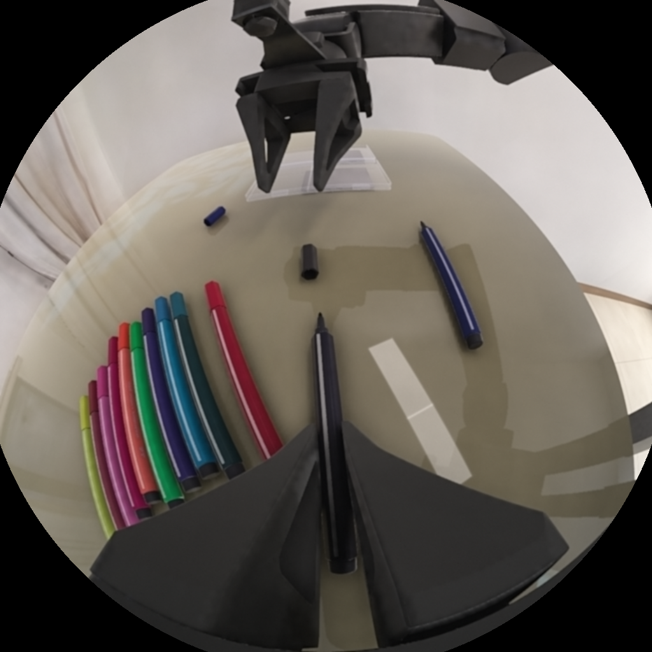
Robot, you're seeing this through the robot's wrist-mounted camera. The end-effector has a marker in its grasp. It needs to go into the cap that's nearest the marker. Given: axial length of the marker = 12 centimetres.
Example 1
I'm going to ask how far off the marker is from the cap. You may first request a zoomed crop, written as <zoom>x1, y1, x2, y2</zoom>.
<zoom>250, 220, 400, 370</zoom>
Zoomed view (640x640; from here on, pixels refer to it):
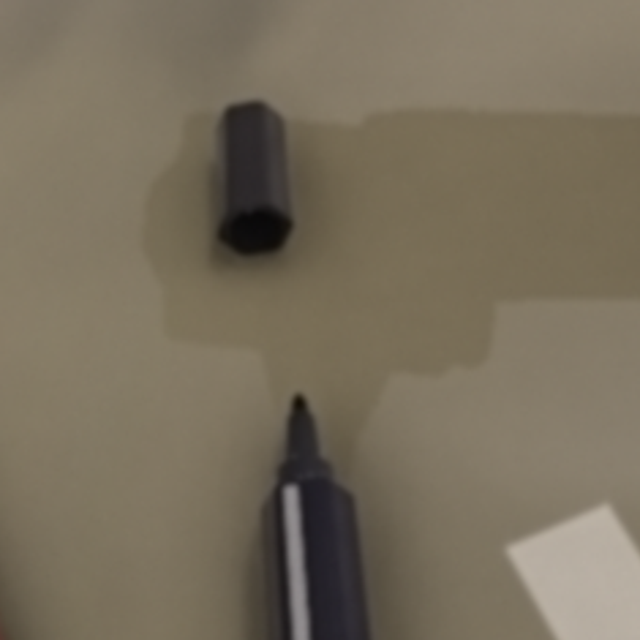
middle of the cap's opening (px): (255, 231)
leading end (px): (298, 393)
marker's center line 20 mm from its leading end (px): (308, 519)
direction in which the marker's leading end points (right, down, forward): [-0.08, -0.75, 0.66]
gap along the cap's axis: 31.0 mm
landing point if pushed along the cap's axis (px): (284, 226)
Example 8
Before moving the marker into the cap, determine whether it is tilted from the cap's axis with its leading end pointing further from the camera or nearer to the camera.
further
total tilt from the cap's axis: 6.3°
